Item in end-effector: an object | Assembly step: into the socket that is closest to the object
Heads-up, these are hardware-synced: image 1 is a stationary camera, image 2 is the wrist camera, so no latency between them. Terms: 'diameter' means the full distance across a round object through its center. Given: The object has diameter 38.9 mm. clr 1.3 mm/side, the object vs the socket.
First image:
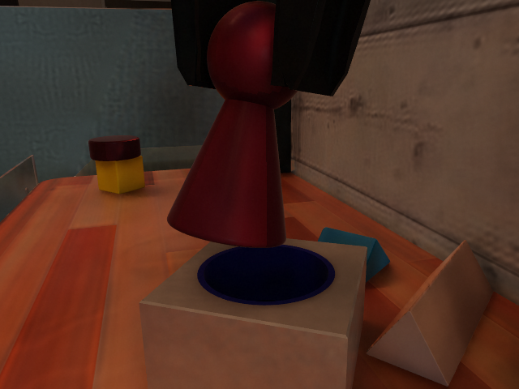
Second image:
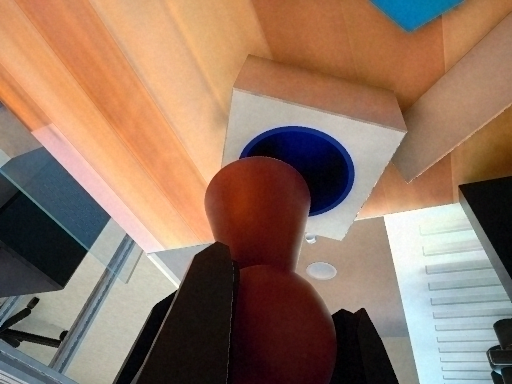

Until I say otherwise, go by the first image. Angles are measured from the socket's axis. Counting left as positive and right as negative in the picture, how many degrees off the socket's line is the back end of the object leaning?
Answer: -12°

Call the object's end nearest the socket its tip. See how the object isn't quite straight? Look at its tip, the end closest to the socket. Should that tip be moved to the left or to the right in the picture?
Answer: Right

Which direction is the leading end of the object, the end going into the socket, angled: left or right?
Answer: left

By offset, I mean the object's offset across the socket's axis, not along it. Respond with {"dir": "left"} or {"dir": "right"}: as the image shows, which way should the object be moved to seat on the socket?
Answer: {"dir": "right"}

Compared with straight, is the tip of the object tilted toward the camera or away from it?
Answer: The tip is tilted 9° toward the camera.
